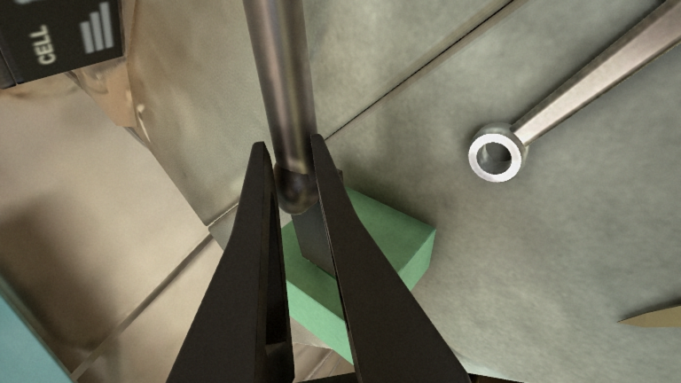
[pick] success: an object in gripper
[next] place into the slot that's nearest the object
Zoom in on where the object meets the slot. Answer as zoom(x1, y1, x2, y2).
zoom(170, 53, 500, 383)
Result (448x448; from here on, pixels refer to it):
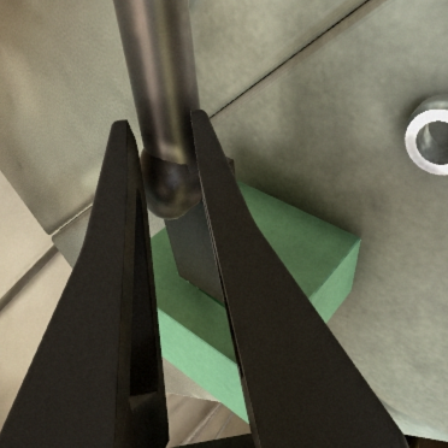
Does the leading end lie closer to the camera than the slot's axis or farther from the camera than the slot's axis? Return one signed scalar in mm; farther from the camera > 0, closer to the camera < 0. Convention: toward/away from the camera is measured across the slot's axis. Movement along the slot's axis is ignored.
-6
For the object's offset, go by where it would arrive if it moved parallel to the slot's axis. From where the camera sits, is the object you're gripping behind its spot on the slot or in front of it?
In front
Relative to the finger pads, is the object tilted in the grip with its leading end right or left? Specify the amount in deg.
Right, 1°
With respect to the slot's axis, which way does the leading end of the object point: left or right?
Right
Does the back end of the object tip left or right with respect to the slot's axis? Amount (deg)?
Left, 3°
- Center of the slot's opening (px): (211, 291)
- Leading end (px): (211, 294)
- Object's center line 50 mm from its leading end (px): (191, 179)
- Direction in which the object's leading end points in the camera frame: [0.09, 0.78, 0.62]
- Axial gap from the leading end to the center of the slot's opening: 6 mm
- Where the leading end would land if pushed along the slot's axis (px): (212, 305)
